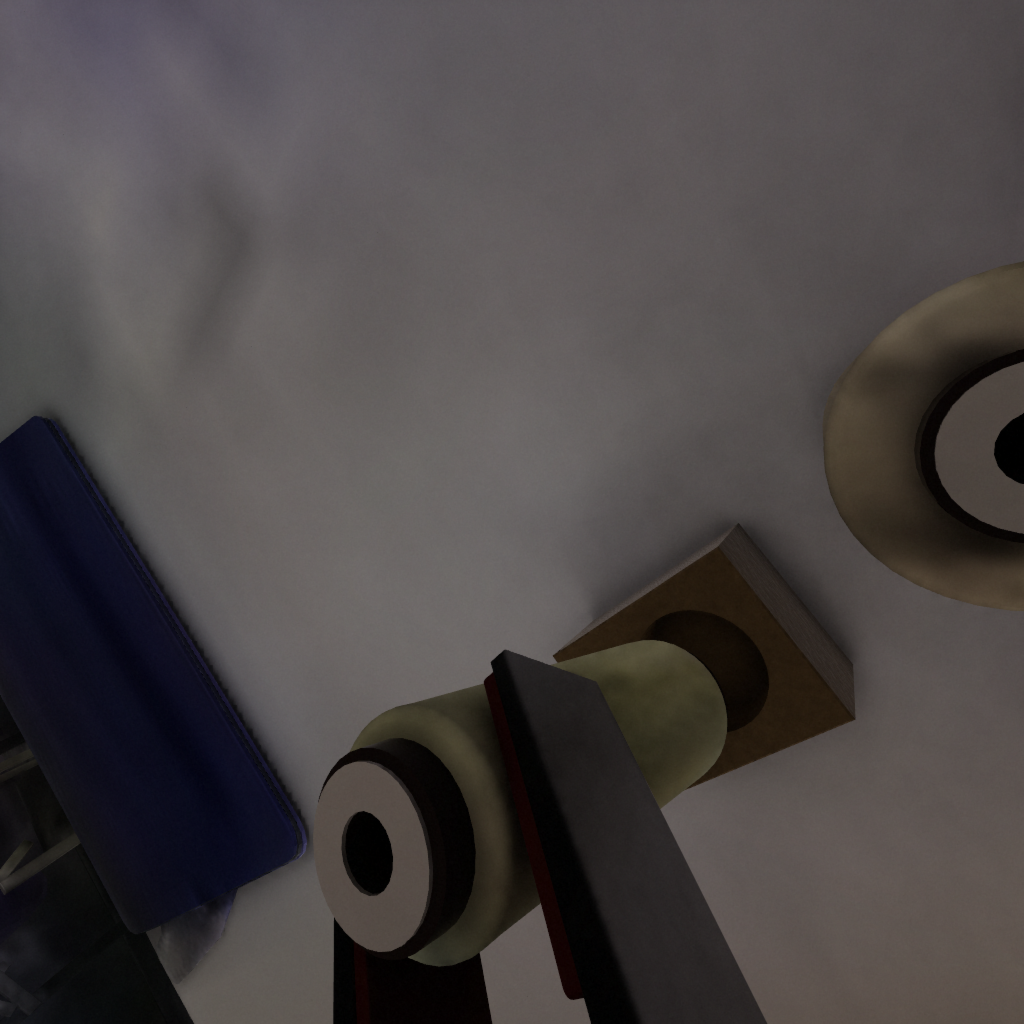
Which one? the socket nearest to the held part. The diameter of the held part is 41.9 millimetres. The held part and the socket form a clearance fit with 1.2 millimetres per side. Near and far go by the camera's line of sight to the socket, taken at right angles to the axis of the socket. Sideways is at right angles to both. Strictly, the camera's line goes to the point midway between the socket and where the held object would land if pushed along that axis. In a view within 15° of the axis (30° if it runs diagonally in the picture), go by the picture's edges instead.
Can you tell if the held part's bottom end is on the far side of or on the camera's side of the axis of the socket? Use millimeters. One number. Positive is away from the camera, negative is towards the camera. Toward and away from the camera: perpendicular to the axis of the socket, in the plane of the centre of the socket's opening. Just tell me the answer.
+4.4
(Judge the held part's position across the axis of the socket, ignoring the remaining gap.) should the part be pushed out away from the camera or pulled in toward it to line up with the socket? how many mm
pulled in toward the camera, 4.4 mm
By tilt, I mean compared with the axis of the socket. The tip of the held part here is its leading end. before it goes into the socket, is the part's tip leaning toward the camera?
no
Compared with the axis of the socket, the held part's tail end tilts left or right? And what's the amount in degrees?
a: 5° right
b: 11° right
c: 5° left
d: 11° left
d
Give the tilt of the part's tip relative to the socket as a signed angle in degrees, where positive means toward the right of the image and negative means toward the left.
+11°
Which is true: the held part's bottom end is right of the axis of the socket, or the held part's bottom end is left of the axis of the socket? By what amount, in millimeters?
left, 4.1 mm
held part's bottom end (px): (663, 706)
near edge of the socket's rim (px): (728, 620)
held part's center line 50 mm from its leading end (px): (591, 741)
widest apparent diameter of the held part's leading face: 135 px
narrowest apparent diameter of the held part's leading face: 114 px
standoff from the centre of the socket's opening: 23.8 mm
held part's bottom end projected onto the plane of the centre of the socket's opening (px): (682, 675)
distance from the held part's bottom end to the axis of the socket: 6.0 mm
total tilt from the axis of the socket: 17°
